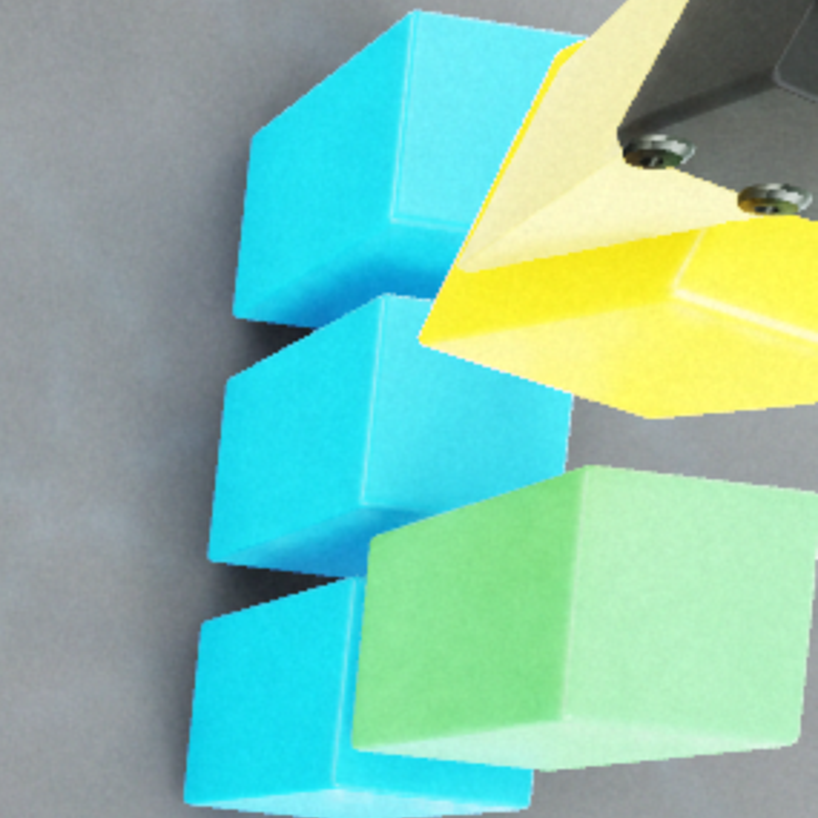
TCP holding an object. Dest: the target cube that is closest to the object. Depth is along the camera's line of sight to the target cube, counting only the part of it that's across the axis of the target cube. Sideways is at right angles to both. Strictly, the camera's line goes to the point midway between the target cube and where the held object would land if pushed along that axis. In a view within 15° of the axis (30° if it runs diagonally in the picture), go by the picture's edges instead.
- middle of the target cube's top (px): (474, 411)
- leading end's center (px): (603, 241)
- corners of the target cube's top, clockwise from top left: (383, 288), (587, 317), (563, 532), (360, 505)
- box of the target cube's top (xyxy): [360, 288, 587, 532]
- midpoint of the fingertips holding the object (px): (653, 227)

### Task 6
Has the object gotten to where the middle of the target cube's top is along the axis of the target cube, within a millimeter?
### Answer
no
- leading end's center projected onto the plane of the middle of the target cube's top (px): (325, 379)

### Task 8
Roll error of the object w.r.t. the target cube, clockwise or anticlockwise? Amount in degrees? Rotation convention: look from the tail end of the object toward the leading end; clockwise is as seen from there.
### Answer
clockwise, 10 degrees

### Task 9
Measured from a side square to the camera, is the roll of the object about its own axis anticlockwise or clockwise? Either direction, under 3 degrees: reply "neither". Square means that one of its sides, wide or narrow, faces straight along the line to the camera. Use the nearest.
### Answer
clockwise

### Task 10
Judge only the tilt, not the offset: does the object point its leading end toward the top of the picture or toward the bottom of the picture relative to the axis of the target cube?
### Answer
up

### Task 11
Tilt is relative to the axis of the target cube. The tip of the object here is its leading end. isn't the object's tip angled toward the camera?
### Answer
no

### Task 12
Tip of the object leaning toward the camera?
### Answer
No

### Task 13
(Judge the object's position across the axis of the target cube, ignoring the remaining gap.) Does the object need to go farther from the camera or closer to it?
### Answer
Farther from the camera, by 18 mm.

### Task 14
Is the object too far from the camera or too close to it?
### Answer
Too close to the camera, by 18 mm.
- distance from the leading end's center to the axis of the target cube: 22 mm
